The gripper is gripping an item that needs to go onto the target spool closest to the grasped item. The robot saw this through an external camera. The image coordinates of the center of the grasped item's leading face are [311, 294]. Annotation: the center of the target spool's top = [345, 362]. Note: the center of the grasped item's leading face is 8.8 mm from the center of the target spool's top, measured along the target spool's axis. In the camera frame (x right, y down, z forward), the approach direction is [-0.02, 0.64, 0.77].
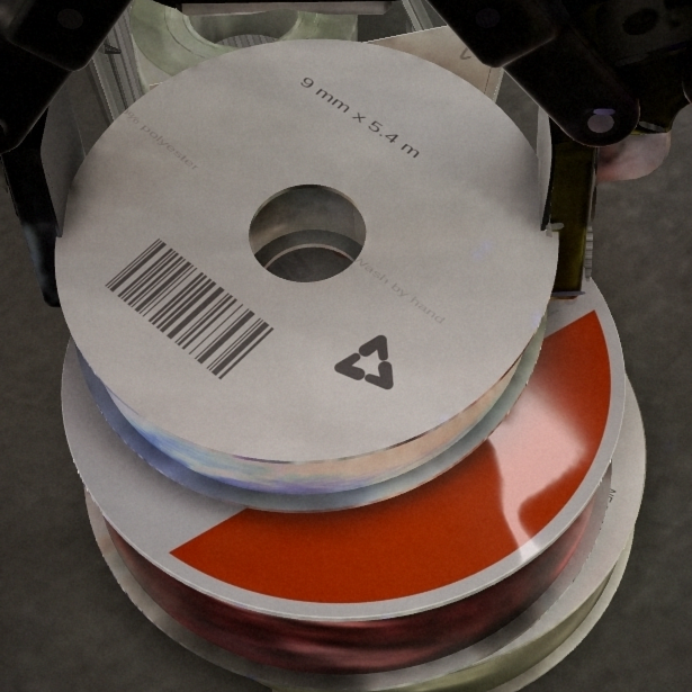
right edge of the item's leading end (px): [546, 279]
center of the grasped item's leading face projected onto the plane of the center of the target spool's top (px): [313, 325]
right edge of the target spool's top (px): [624, 349]
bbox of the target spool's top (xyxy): [61, 160, 624, 616]
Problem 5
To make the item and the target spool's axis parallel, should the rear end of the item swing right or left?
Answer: right
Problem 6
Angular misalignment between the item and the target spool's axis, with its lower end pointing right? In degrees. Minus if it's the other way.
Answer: 2
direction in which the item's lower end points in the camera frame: [0.00, 0.53, 0.85]
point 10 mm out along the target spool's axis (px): [344, 327]
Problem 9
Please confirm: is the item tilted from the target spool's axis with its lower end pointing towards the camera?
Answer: no
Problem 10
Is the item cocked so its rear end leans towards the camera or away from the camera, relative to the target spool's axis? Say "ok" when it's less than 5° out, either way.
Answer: towards
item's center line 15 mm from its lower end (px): [305, 247]
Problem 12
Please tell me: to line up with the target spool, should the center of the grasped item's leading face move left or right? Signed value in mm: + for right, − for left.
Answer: 5
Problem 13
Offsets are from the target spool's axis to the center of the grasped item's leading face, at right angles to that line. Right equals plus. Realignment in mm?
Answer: 5 mm
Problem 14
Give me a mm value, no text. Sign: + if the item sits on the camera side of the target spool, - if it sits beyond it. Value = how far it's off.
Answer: -9
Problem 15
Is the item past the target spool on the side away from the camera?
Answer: Yes
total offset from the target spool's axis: 10 mm
